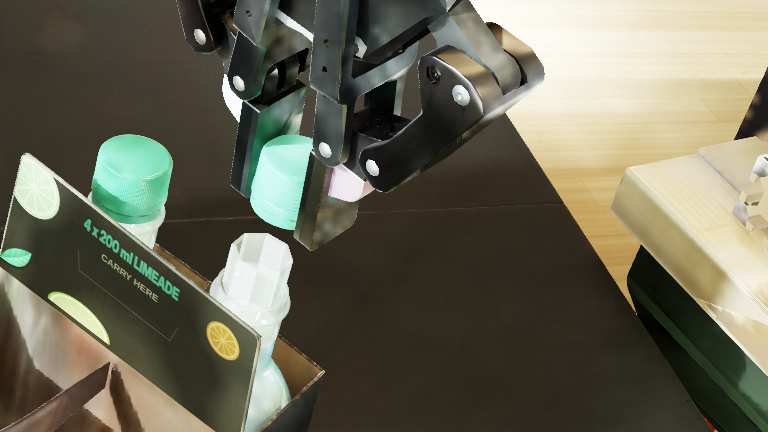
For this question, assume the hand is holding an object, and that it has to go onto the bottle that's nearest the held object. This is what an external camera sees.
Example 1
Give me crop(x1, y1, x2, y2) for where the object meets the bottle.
crop(180, 120, 350, 290)
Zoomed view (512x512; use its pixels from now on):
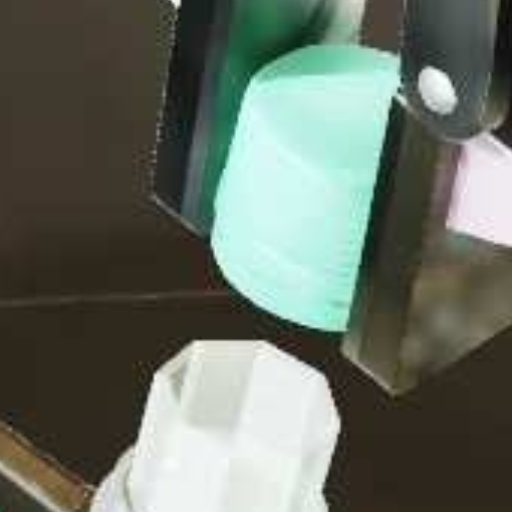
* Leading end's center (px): (325,258)
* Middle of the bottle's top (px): (247,398)
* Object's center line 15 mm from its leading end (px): (354,146)
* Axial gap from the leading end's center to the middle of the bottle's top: 15.6 mm
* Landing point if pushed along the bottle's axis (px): (295,368)

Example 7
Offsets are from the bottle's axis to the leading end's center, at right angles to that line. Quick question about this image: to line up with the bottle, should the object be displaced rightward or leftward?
It should be displaced leftward.

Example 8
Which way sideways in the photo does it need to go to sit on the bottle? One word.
left

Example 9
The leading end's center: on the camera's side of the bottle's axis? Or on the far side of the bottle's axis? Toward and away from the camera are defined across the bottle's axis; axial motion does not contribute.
Far side

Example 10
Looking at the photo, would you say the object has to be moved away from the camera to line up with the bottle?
No
